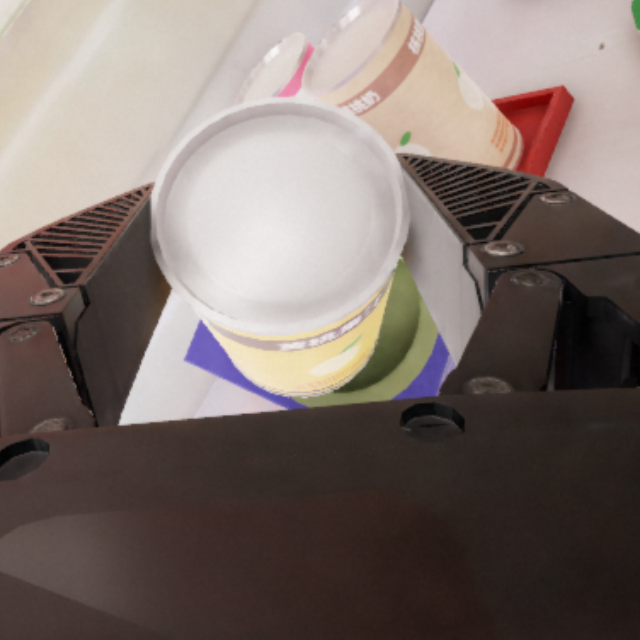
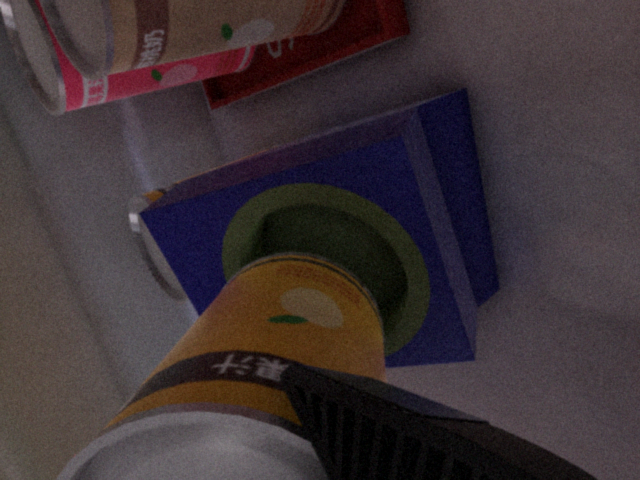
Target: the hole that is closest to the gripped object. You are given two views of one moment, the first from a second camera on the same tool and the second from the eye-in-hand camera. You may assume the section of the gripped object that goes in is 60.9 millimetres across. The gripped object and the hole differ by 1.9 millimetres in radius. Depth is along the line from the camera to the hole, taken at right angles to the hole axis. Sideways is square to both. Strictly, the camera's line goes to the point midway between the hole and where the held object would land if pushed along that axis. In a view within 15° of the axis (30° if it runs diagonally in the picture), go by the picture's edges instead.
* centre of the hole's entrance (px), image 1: (339, 309)
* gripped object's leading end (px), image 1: (299, 314)
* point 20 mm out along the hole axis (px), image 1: (320, 299)
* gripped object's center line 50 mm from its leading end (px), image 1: (289, 268)
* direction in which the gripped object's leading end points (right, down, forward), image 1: [0.11, 0.41, 0.91]
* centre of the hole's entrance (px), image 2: (320, 282)
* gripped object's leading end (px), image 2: (296, 336)
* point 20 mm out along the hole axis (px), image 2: (302, 316)
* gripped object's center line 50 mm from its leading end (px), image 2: (268, 421)
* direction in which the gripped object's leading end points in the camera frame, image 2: [0.09, -0.23, 0.97]
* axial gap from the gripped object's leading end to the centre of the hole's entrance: 19.8 mm
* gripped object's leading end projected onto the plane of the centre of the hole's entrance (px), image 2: (313, 302)
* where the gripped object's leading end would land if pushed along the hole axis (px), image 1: (318, 323)
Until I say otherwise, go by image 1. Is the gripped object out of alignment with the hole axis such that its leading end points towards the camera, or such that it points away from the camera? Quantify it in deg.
away, 16°
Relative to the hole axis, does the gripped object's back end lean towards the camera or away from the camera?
towards
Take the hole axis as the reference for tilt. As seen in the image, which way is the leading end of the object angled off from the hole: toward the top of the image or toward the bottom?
bottom
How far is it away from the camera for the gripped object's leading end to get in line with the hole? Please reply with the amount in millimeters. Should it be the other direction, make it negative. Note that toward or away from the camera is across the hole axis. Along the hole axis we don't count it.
-5.2
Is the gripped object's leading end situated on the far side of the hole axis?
yes
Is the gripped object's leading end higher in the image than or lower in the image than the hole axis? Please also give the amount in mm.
lower, 8.7 mm
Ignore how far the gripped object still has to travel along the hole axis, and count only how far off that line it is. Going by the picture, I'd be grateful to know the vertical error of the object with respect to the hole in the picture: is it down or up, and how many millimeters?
Down, 8.7 mm
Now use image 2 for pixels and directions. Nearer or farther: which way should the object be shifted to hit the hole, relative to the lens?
Nearer
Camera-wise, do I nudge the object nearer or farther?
nearer
